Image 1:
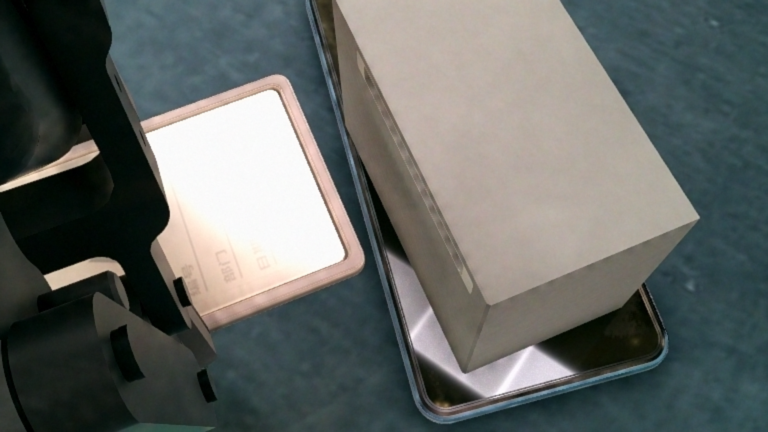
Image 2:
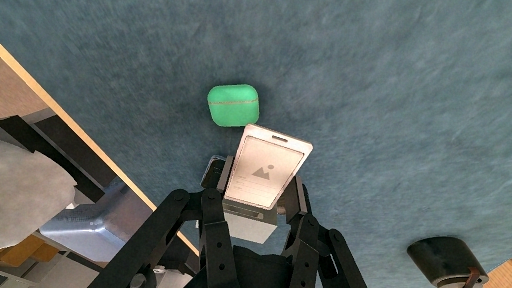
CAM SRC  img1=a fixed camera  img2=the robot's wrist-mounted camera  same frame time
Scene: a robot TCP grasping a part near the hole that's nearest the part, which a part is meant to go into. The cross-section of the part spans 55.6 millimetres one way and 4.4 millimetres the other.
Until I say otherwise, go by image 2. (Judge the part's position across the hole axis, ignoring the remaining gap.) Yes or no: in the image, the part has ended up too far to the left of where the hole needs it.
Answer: No
